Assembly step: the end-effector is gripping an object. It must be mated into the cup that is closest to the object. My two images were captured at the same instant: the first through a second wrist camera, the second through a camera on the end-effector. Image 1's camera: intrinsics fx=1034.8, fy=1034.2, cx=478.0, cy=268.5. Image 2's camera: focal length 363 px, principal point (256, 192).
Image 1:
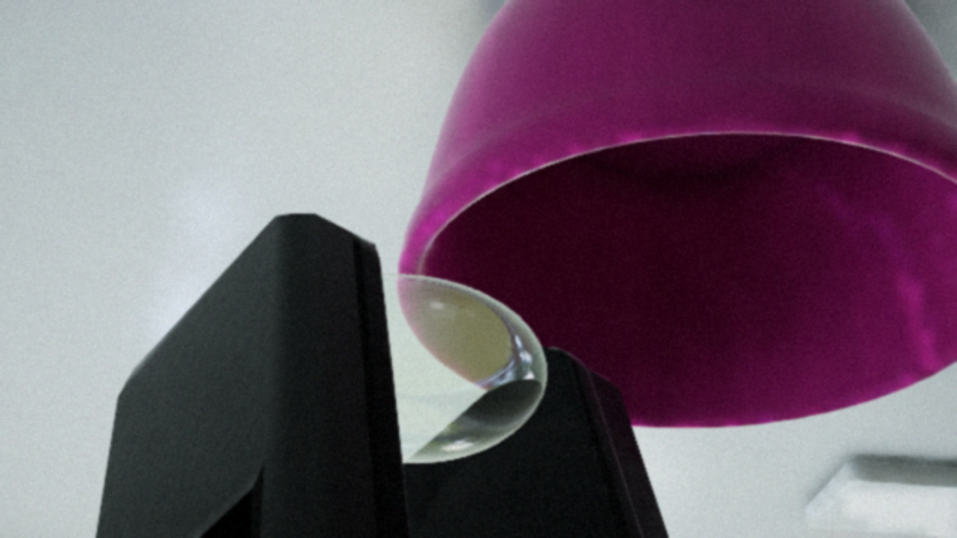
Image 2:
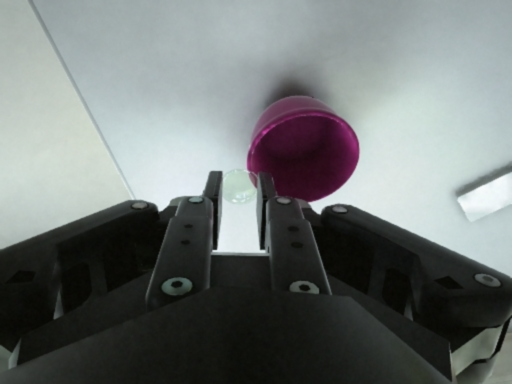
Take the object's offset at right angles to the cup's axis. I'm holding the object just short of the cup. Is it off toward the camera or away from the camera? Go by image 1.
It's off toward the camera.
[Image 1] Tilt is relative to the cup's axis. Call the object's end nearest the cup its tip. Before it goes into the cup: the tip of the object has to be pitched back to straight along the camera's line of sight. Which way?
Toward the lens
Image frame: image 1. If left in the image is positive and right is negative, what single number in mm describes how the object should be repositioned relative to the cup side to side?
-23 mm
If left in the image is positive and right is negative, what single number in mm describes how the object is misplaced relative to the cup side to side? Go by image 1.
+23 mm
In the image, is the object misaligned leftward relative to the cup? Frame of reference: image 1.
Yes
